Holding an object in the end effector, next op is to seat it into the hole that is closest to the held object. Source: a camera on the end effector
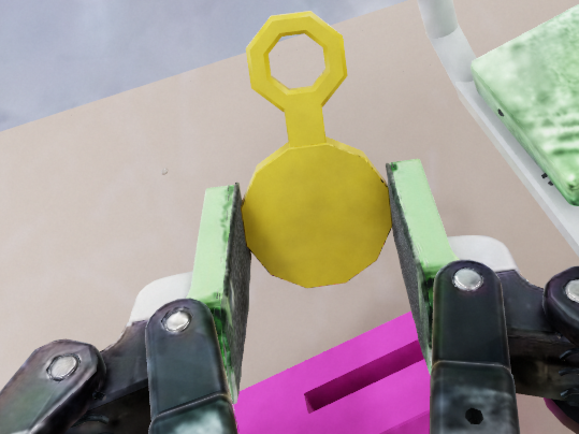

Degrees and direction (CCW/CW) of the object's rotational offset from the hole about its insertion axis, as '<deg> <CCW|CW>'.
7 CW
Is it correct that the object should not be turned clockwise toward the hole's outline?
Yes
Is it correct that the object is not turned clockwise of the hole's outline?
No
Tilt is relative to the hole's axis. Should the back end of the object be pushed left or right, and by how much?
Left, 17°
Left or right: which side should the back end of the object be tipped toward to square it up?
Left
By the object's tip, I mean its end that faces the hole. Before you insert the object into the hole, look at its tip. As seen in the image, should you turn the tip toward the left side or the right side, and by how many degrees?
The right side, 17 degrees
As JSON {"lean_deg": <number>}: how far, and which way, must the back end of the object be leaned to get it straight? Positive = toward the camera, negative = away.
{"lean_deg": 11}
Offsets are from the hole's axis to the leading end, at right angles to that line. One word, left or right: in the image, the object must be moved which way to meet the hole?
left
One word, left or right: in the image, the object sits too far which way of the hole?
right
